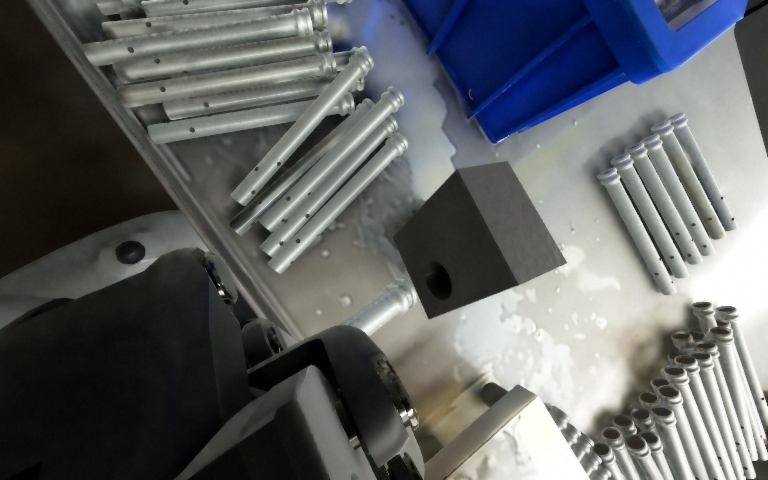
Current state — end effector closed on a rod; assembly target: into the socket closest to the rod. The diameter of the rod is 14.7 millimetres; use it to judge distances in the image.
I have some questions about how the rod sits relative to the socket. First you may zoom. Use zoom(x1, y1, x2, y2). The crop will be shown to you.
zoom(350, 220, 520, 390)
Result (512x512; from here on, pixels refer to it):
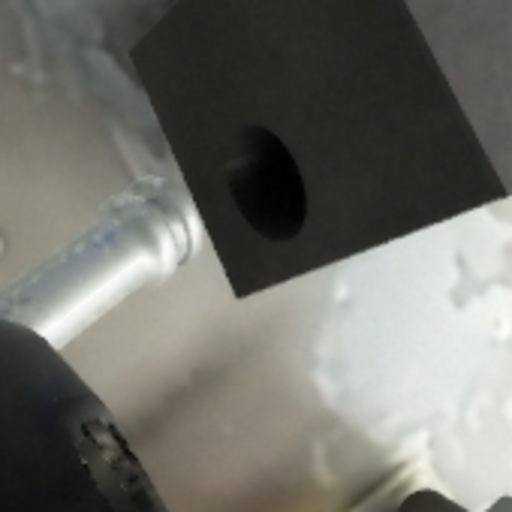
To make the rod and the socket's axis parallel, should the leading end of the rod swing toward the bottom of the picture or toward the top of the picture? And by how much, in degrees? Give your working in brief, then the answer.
Leading end at x=169, y=215
20 mm back along its center line: x=76, y=284
If it were straight, that would be at x=56, y=257
The difference has a component of 31.8 px toward the bottom of the picture
At about 7.11 px/mm, that's 31.8 / 7.11 = 4.5 mm
Its back end leans asin(4.5 / 20) = 13° that way, so its leading end points toward the top of the picture
So: 13° down
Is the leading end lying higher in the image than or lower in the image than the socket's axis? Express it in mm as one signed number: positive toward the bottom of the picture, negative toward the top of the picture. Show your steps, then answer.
Leading end at x=169, y=215, socket at x=263, y=183
Gap along the axis ≈ 18.8 mm
Pushed straight in, it lands at x=262, y=180
Its miss has a component of 2.7 px toward the top of the picture
Scale that way ≈ 6.19 px/mm
Offset = 2.7 / 6.19 = 0.4 mm
So: -0.4
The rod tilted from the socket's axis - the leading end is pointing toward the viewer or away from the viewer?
Away
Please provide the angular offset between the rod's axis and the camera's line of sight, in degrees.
55
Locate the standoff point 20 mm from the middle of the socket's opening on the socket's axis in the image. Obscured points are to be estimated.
x=164, y=220
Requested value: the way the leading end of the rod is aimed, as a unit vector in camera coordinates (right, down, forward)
[0.70, -0.39, 0.60]
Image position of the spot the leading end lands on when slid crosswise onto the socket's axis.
x=170, y=218
